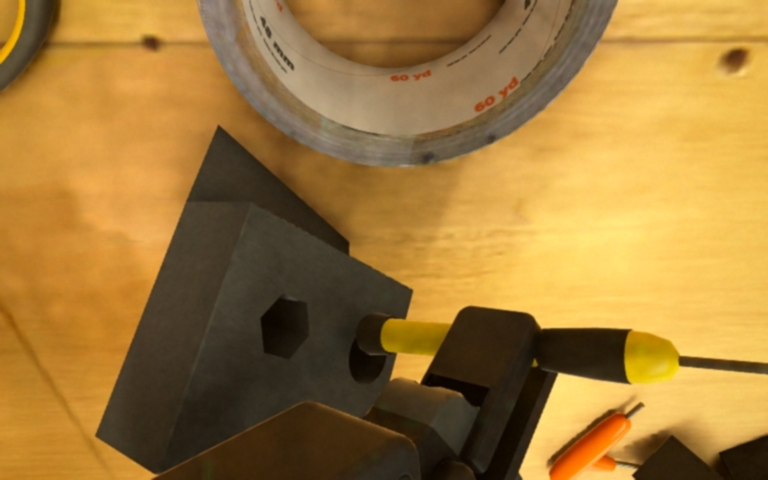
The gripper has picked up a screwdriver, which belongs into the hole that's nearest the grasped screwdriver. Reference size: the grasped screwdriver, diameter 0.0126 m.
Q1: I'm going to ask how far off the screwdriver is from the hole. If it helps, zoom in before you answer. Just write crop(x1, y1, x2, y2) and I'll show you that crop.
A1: crop(270, 200, 480, 410)
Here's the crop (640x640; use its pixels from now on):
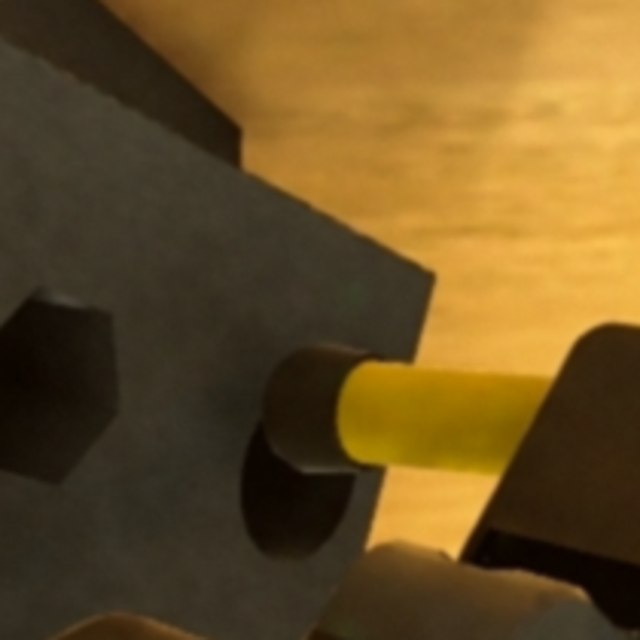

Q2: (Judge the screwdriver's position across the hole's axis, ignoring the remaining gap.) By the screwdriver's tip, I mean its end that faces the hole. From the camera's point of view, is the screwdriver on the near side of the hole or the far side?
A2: The near side.

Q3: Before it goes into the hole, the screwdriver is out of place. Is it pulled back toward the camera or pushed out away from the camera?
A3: Pulled back

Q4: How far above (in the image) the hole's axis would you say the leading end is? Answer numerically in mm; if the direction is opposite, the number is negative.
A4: 6.5

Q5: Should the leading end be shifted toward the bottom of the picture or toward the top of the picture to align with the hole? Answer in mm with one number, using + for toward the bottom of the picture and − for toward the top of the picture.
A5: 6.5

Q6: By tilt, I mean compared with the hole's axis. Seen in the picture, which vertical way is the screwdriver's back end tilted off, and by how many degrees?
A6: Up, 5°

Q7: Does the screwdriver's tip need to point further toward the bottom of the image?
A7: No

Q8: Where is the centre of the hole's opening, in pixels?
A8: (301, 473)

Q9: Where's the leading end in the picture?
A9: (298, 405)

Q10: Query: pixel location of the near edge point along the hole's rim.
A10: (243, 461)

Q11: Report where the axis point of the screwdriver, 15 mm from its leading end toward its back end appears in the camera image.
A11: (419, 416)

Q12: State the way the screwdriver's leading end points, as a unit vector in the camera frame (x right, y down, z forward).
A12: [-0.78, 0.04, 0.63]

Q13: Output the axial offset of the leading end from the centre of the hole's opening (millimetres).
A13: 5.2 mm

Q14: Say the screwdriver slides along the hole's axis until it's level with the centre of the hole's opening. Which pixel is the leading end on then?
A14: (259, 398)

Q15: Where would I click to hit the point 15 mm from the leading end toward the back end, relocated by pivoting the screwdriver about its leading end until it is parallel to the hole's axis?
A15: (418, 430)
